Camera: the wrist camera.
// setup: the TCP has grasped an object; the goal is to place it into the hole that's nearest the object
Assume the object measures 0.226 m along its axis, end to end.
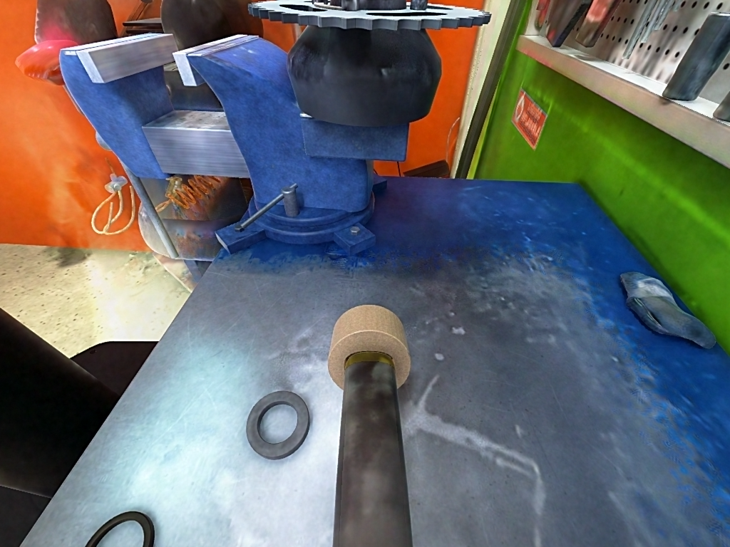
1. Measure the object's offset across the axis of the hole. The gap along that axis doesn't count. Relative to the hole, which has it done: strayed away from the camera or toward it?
toward

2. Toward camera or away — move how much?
2.6 mm away from the camera.

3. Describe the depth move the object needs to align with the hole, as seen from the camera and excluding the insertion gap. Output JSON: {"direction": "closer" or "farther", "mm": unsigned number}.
{"direction": "farther", "mm": 2.6}
